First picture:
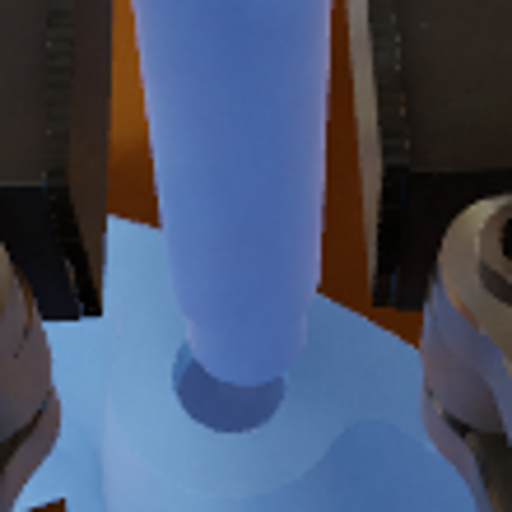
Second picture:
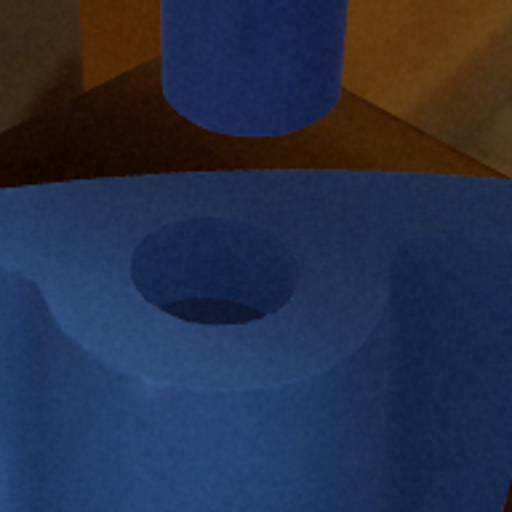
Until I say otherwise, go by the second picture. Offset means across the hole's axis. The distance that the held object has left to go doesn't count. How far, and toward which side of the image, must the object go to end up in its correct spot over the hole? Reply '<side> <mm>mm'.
left 2.5mm
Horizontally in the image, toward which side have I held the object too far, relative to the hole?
The right.
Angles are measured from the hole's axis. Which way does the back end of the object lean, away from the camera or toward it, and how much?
Away from the camera, 3 degrees.
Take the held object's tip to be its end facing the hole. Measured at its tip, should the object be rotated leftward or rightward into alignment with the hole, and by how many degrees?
Leftward, 3°
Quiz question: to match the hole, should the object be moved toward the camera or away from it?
Toward it
